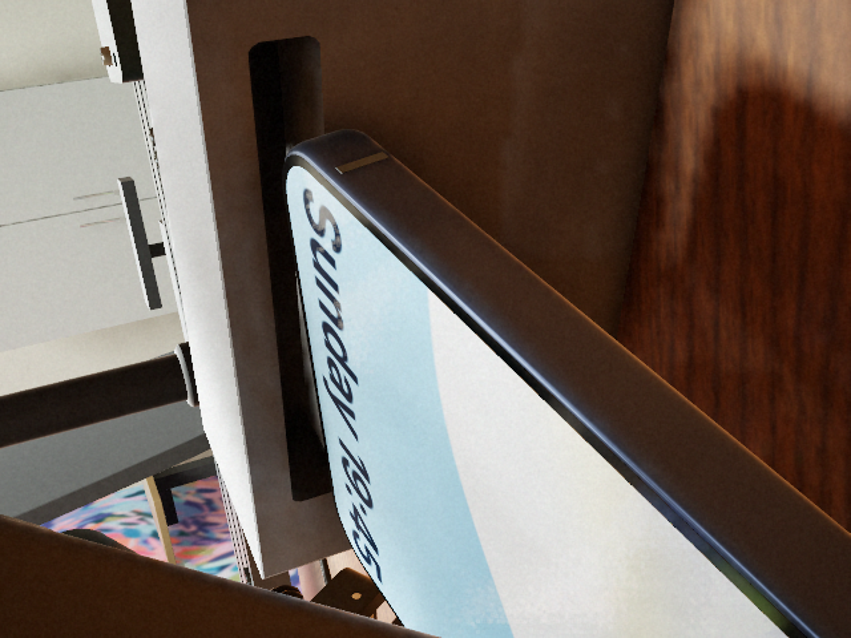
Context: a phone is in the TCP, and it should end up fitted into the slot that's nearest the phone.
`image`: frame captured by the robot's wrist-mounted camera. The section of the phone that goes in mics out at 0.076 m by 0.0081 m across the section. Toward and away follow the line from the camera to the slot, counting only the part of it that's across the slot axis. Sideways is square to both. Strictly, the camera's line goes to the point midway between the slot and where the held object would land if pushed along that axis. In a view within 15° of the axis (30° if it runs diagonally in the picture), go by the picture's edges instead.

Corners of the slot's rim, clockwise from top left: (246, 43), (319, 34), (343, 488), (292, 504)
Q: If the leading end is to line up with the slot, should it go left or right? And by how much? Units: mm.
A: 0.3 mm left
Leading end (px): (333, 351)
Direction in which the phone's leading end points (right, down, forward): [-0.52, -0.53, 0.67]
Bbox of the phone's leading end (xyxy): [273, 136, 375, 510]
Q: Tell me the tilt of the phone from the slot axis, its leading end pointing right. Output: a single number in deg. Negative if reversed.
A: -6
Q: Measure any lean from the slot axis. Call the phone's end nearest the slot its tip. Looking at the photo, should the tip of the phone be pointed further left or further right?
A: It should be pointed further right.
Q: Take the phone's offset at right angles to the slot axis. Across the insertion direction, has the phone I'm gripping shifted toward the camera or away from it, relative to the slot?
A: It has shifted away from the camera.
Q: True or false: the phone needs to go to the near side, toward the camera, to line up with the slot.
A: True
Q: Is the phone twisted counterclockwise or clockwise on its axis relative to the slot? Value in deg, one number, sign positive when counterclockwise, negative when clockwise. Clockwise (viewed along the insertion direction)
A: +5
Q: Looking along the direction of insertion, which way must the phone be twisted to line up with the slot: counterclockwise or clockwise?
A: clockwise
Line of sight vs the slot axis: 38 degrees
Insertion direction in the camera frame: [-0.42, -0.54, 0.73]
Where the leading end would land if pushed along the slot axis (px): (322, 333)
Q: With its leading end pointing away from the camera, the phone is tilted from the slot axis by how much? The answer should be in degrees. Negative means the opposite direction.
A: -4
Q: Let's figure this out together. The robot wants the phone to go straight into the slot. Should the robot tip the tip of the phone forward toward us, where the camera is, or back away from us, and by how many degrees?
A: Back away from us, 4 degrees.
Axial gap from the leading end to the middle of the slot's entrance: 4.6 mm
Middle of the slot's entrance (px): (303, 307)
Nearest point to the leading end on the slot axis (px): (314, 324)
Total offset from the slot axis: 6.0 mm
